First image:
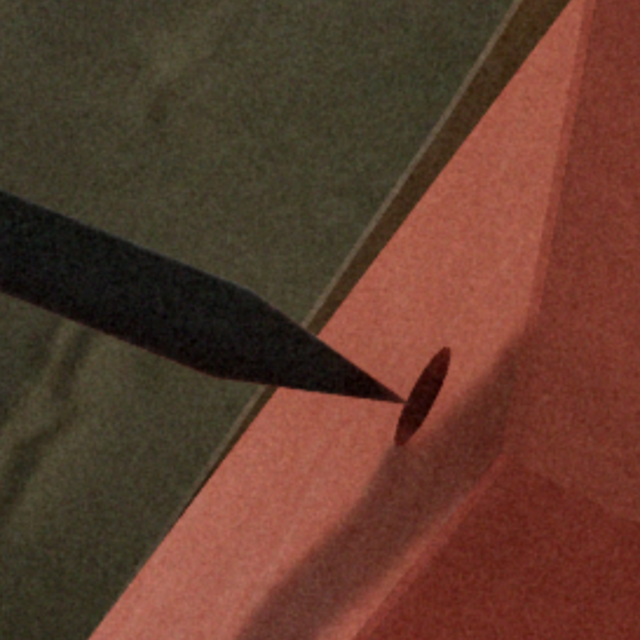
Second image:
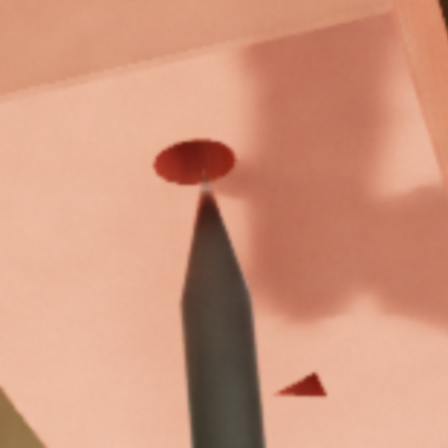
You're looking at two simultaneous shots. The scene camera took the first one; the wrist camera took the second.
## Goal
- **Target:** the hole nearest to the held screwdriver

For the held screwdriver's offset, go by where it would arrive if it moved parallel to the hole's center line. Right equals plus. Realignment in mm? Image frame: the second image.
-0.7 mm
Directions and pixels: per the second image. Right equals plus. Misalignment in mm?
0.7 mm
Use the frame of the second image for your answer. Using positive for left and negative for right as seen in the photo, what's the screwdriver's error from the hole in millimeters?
-0.7 mm
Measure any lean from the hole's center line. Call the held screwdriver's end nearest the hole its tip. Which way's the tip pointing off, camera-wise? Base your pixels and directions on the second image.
Toward the camera.
